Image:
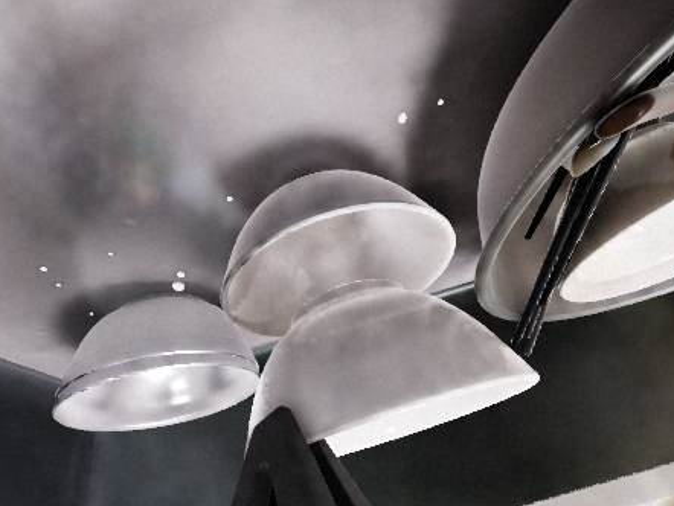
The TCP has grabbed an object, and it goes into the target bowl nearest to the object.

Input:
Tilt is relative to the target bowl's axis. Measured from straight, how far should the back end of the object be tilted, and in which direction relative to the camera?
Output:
2°, toward the camera
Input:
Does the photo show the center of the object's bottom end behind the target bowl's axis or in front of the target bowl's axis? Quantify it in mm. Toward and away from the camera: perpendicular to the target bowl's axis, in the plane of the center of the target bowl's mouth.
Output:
in front, 0.5 mm
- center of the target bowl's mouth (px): (341, 285)
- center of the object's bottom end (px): (346, 307)
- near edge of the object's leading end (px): (338, 284)
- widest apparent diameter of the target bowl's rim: 233 px
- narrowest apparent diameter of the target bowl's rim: 108 px
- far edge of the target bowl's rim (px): (354, 325)
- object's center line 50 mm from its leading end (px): (387, 422)
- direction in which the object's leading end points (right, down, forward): [-0.26, -0.80, 0.54]
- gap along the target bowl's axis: 11.8 mm
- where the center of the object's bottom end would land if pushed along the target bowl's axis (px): (339, 286)
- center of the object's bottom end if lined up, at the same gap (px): (348, 307)
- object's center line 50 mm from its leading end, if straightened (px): (384, 422)
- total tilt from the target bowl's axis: 2 degrees
